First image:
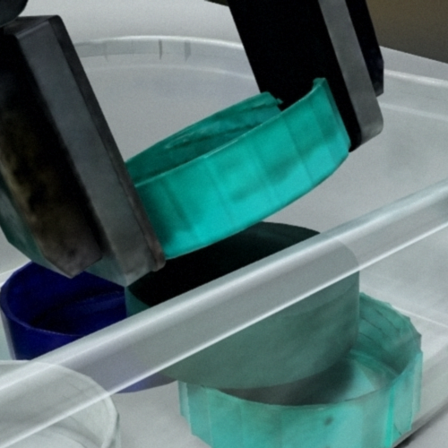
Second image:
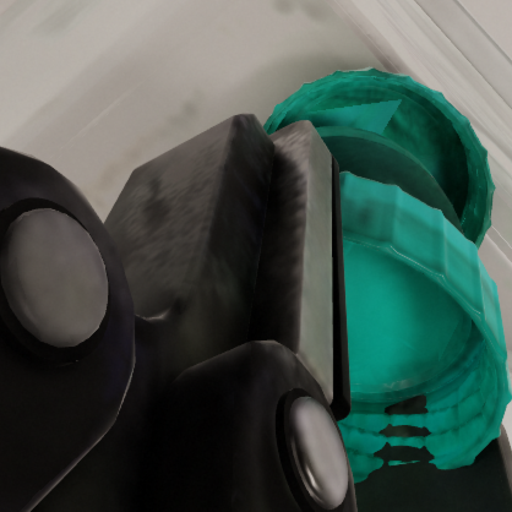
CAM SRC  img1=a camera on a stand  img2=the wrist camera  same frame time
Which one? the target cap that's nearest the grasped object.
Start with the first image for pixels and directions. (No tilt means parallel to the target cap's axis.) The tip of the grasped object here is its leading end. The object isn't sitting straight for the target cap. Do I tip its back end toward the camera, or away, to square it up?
Toward

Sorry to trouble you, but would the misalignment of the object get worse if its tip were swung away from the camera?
No

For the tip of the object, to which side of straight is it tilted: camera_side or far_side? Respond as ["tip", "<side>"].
["tip", "camera_side"]

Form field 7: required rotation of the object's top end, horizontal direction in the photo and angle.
Right, 24°

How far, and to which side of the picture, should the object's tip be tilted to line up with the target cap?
24° to the left
